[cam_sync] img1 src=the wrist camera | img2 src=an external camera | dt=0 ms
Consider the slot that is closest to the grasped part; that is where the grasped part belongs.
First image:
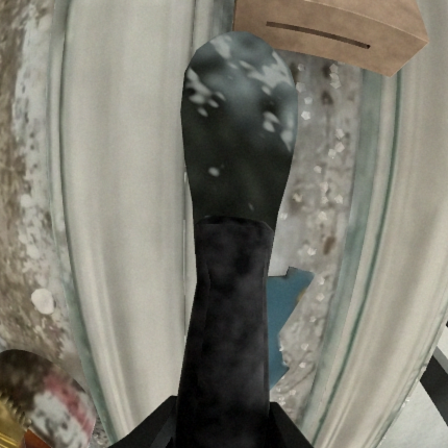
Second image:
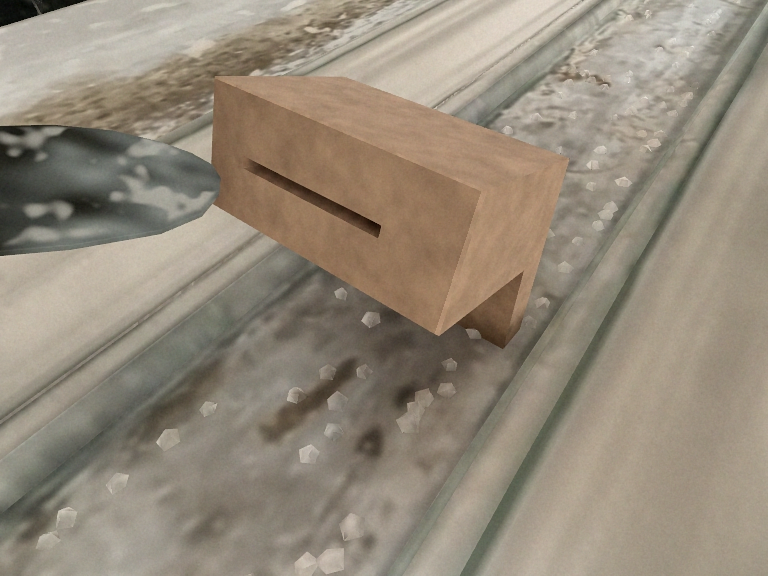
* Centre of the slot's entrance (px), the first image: [320, 33]
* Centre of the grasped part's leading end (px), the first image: [246, 32]
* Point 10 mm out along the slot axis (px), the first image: [321, 50]
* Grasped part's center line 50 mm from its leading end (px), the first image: [240, 132]
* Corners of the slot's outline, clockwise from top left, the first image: [266, 21], [371, 45], [367, 49], [265, 26]
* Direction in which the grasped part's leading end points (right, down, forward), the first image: [0.07, -0.99, -0.09]
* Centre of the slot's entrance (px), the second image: [306, 194]
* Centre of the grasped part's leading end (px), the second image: [212, 166]
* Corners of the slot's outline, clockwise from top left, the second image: [243, 155], [381, 225], [378, 238], [242, 168]
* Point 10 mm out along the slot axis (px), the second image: [274, 202]
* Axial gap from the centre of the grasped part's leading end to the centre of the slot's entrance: 3.4 mm
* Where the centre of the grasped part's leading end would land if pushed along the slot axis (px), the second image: [223, 164]
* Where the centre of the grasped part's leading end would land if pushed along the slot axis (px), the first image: [246, 26]

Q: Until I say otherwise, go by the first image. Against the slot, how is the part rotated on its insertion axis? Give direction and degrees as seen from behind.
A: Clockwise 11°

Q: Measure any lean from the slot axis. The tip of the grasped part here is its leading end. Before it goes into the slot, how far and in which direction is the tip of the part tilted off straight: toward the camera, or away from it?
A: 3° away from the camera

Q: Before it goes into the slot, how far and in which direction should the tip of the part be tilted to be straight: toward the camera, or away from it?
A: 3° toward the camera

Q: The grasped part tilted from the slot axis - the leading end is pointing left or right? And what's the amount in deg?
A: 0°

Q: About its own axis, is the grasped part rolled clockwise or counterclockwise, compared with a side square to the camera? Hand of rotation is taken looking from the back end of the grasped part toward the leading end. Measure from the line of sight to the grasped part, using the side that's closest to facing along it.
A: Clockwise

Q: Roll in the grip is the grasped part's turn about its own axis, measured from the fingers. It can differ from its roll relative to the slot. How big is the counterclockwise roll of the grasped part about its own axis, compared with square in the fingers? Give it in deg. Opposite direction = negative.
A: -15

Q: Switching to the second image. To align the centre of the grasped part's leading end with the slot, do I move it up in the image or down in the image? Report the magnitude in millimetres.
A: Down, 10.7 mm
